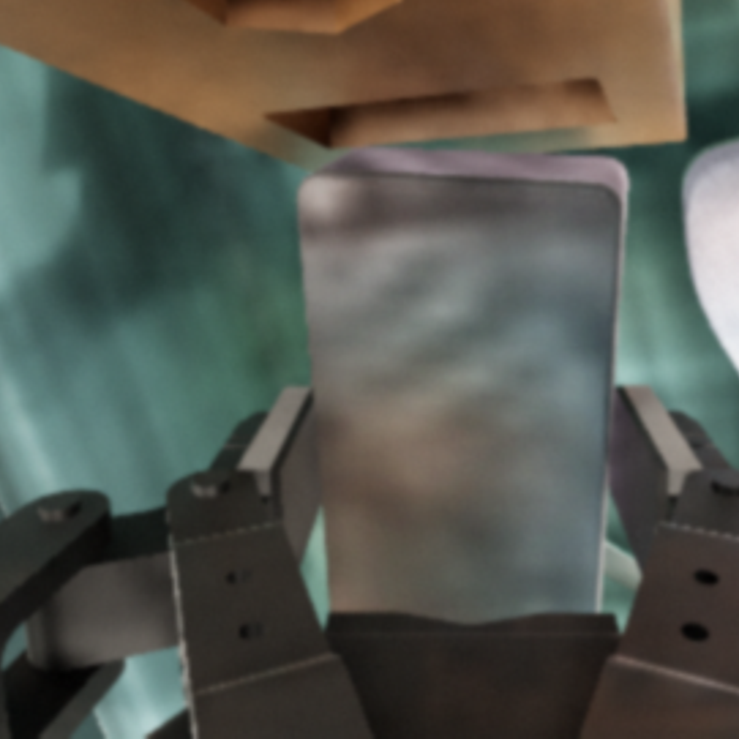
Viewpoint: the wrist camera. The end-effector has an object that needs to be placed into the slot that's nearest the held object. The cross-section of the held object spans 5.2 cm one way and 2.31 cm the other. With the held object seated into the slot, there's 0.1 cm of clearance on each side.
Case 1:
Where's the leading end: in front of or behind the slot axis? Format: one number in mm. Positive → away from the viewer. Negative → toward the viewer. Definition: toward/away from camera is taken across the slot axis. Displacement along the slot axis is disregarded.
1.9
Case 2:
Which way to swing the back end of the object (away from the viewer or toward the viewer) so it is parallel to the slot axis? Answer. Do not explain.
toward
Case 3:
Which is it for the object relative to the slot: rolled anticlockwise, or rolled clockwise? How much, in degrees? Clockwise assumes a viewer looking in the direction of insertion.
clockwise, 3 degrees
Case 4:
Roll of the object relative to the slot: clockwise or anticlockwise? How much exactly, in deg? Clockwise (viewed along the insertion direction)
clockwise, 3 degrees
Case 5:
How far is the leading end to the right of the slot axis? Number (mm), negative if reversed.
3.9
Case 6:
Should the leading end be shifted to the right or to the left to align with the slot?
left
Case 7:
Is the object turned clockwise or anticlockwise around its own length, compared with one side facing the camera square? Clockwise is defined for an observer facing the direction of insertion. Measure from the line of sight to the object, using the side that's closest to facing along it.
anticlockwise
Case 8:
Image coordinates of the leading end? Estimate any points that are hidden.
[466, 164]
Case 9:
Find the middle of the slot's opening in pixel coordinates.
[442, 118]
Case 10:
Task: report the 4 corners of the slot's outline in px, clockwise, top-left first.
[257, 114], [597, 77], [617, 122], [328, 149]
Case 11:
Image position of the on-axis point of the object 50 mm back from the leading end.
[467, 426]
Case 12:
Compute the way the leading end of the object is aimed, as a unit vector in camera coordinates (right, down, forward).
[-0.01, -0.94, -0.33]
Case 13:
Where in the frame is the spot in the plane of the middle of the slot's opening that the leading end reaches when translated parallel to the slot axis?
[465, 121]
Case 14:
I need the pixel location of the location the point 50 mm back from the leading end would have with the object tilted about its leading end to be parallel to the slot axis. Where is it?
[469, 474]
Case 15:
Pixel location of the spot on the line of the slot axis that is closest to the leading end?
[442, 162]
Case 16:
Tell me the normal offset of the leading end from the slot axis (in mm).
4.3 mm
